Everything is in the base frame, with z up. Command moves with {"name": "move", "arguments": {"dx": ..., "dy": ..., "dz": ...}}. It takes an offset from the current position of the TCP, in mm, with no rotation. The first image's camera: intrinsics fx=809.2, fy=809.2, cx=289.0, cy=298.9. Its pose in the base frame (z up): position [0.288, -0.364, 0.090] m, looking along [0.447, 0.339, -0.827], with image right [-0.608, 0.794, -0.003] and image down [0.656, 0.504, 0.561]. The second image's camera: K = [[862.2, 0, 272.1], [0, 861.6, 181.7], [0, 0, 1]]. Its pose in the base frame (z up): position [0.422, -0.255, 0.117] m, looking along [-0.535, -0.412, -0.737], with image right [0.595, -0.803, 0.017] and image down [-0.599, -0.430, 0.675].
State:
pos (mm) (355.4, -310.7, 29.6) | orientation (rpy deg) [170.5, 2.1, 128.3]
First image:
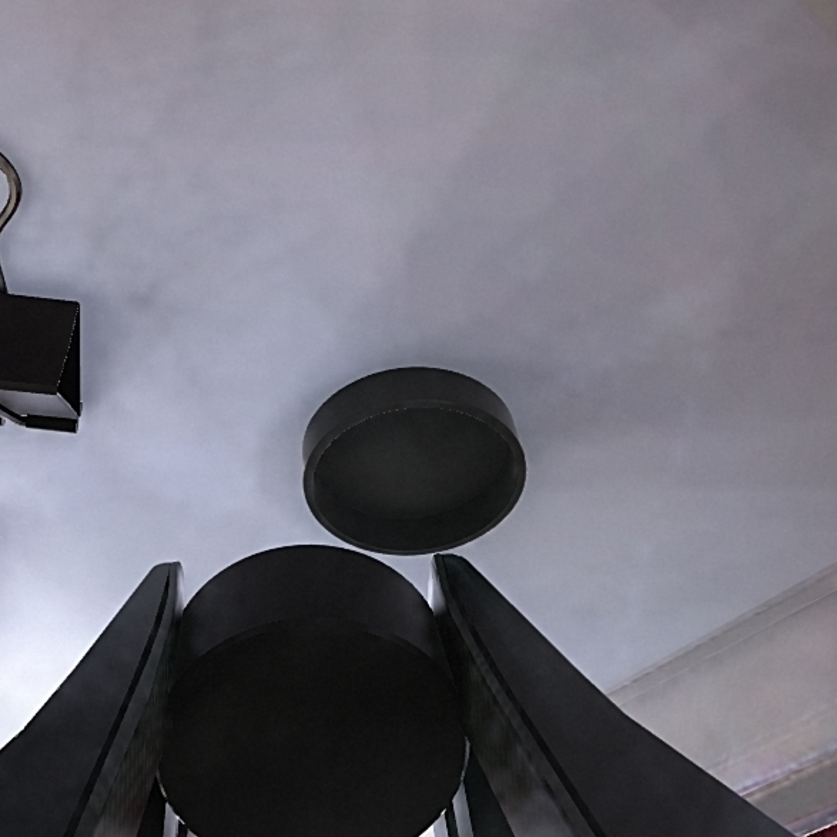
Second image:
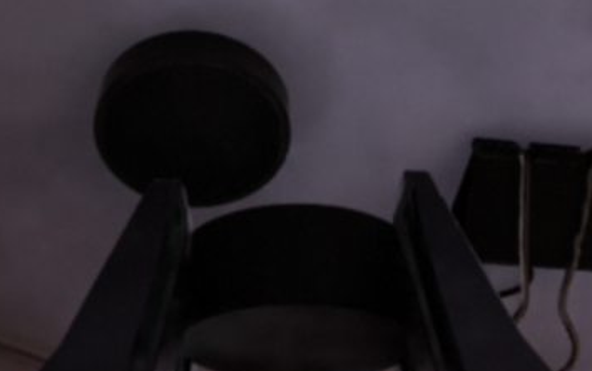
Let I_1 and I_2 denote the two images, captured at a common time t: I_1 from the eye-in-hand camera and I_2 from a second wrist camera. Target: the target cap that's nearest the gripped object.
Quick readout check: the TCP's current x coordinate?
355.4 mm
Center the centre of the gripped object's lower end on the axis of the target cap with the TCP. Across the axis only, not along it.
{"name": "move", "arguments": {"dx": -10.0, "dy": 11.9, "dz": 0.0}}
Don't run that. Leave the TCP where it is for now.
{"name": "move", "arguments": {"dx": 0.0, "dy": 0.0, "dz": 0.0}}
